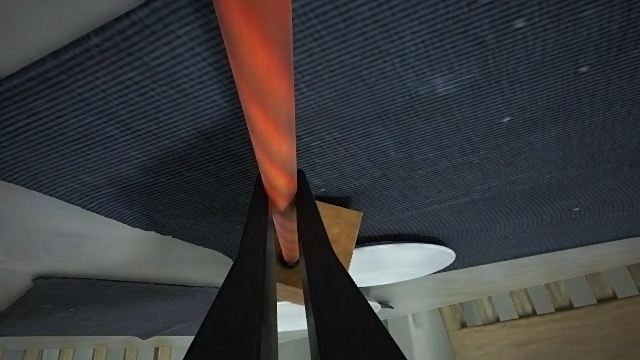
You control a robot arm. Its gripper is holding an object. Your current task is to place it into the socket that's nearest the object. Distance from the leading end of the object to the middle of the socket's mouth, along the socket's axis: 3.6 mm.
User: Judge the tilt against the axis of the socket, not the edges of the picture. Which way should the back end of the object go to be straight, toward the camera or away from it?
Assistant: Away from the camera, by 8°.

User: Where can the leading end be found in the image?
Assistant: (291, 255)

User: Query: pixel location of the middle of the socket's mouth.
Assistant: (288, 257)

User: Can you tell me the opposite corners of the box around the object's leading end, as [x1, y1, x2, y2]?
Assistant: [283, 247, 299, 263]

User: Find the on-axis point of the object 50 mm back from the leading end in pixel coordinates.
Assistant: (288, 238)

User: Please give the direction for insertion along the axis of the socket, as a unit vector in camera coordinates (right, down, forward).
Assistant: [-0.02, 0.42, 0.91]

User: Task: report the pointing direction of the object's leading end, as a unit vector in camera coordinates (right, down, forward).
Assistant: [-0.04, 0.29, 0.96]

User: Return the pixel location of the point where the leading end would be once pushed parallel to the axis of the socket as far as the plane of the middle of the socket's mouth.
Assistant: (291, 257)

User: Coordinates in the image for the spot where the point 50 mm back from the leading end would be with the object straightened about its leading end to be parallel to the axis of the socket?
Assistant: (287, 223)
